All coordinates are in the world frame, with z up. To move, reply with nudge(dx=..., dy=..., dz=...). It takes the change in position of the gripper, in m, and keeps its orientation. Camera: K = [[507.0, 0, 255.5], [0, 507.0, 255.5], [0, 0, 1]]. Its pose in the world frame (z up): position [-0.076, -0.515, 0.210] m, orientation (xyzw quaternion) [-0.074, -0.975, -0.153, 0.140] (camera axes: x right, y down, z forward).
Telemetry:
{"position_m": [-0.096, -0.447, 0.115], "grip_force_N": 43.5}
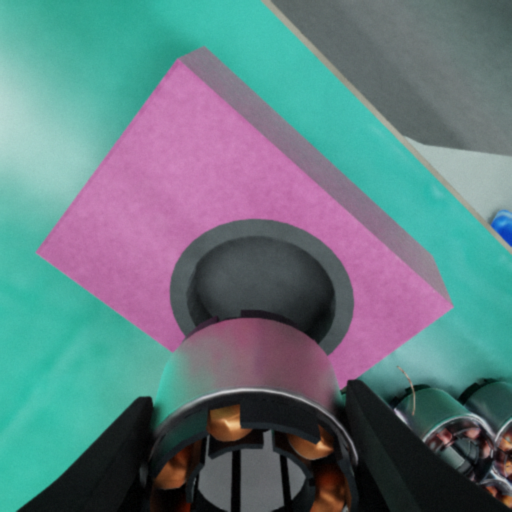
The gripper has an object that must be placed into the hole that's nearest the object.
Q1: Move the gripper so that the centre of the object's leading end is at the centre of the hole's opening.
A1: nudge(dx=-0.014, dy=-0.006, dz=-0.032)
